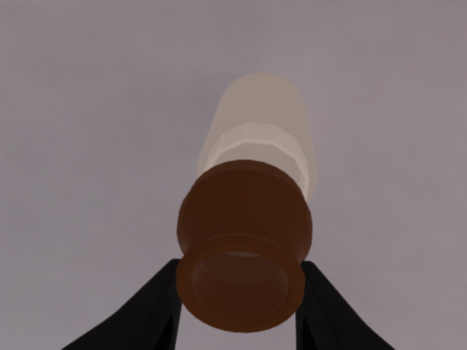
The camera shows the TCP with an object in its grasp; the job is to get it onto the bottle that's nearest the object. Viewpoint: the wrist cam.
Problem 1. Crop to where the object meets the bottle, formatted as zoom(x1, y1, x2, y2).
zoom(130, 40, 420, 330)
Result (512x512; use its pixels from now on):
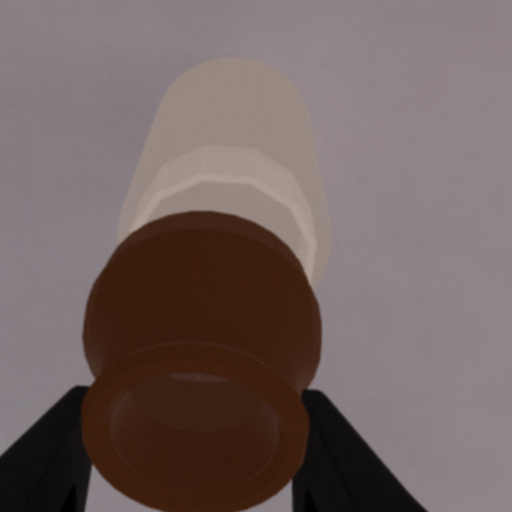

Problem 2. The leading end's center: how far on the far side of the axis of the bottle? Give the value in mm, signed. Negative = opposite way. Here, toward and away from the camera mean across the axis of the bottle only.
6.9

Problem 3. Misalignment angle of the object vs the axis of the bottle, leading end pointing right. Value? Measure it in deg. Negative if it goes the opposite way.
-1

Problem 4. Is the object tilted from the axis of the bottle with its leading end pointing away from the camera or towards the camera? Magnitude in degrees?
towards, 1°
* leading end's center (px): x=204, y=303
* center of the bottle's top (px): x=221, y=258
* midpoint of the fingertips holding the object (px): x=194, y=416
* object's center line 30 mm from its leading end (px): x=194, y=424
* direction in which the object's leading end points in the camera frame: [0.08, -0.51, 0.86]
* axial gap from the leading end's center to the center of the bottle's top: 4.9 mm
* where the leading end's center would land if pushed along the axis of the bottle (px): x=205, y=288
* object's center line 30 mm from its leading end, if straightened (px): x=191, y=420
